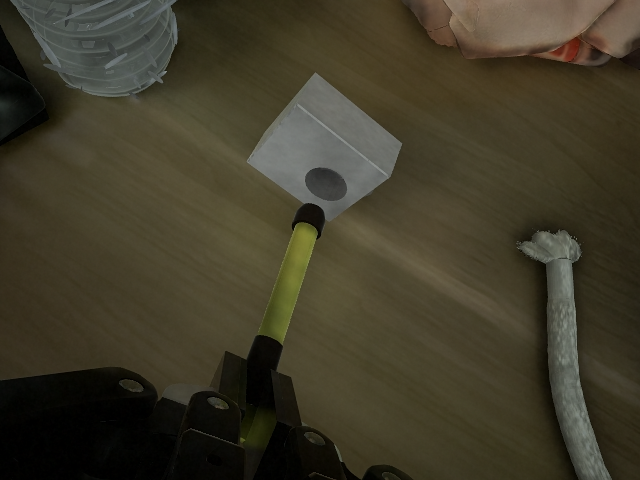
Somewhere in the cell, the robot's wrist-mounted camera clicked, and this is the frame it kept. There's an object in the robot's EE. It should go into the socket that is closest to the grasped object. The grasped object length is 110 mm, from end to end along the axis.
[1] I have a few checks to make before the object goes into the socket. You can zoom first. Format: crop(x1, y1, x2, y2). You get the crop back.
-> crop(210, 120, 410, 320)
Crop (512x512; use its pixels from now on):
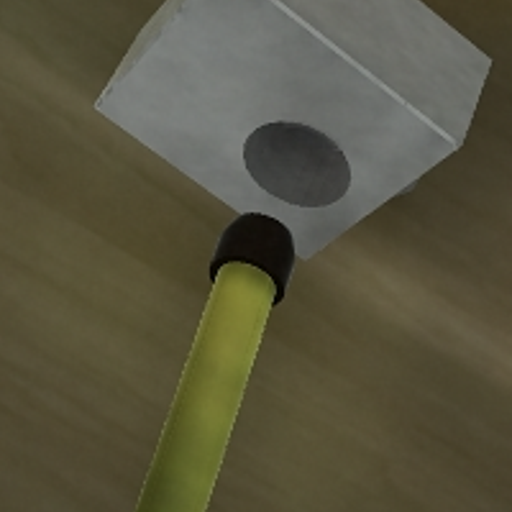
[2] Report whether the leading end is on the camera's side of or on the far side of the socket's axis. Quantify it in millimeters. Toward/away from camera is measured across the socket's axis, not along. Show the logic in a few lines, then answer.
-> Leading end at [263, 235], socket at [296, 165]
Gap along the axis ≈ 18.4 mm
Pushed straight in, it lands at [301, 152]
Its miss has a component of 14.1 px towards the camera
Scale that way ≈ 4.31 px/mm
Offset = 14.1 / 4.31 = 3.3 mm
Answer: Camera's side, 3.3 mm
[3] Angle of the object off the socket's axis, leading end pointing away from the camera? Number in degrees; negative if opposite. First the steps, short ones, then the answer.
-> If it were straight, the object would be seen about 51° from end-on
It's seen about 54° from end-on
Its tail end leans 54 - 51 = 3° away from the camera, so its leading end points towards the camera
Answer: -3
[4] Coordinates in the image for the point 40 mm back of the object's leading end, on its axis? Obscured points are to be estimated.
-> [162, 462]
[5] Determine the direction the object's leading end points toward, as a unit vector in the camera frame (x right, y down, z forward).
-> [0.32, -0.77, 0.55]
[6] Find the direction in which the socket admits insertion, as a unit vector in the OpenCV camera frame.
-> [0.32, -0.74, 0.59]
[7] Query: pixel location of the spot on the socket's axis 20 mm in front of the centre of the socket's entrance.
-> [255, 256]
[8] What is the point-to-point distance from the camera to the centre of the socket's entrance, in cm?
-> 20.9 cm
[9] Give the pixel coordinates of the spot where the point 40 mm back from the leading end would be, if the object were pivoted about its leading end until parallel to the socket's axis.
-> [162, 454]
